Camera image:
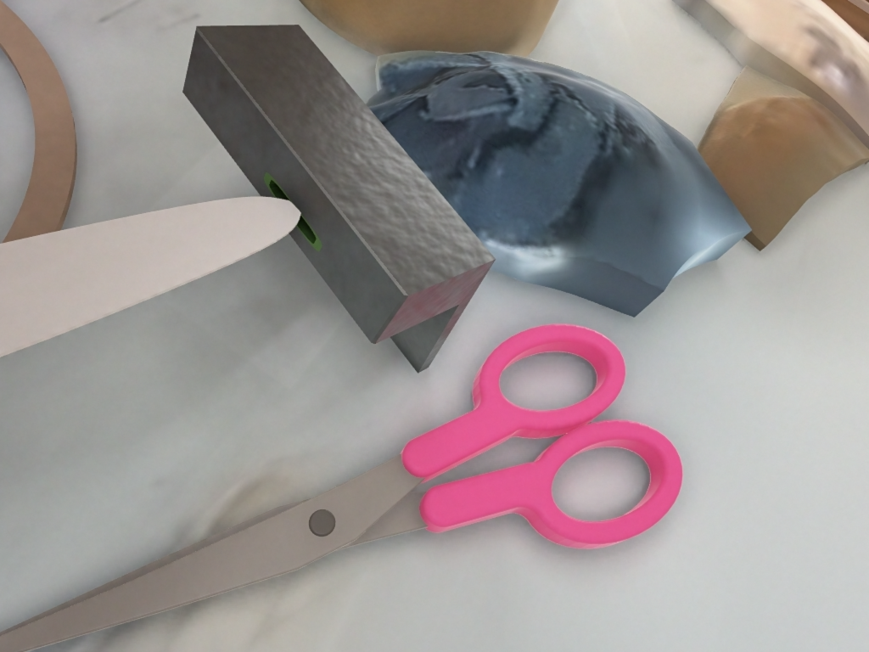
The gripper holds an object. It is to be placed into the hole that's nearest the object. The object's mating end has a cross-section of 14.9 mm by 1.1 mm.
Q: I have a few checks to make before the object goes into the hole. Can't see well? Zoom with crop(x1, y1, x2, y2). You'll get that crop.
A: crop(0, 0, 460, 460)
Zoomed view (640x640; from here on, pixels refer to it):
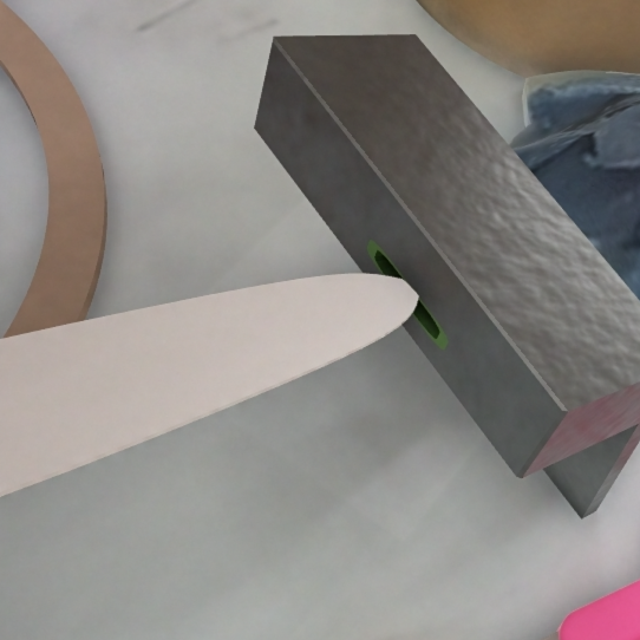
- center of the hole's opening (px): (406, 294)
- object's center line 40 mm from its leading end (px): (130, 374)
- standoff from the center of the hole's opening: 2 mm
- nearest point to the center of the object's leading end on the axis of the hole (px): (396, 296)
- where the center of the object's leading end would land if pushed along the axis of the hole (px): (420, 286)

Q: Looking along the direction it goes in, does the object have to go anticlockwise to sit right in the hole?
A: No

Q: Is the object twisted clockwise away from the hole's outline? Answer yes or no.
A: No

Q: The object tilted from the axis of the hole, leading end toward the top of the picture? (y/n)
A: yes

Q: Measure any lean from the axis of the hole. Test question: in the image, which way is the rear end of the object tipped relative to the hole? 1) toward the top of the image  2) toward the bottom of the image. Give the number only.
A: 2

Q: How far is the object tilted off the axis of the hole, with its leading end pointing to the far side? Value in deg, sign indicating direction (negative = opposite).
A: 1.9

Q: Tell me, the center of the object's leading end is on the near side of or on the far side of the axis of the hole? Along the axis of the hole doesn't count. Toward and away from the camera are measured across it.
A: near side

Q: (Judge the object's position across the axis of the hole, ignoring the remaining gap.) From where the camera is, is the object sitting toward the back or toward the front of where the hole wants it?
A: front
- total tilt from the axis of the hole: 3.1°
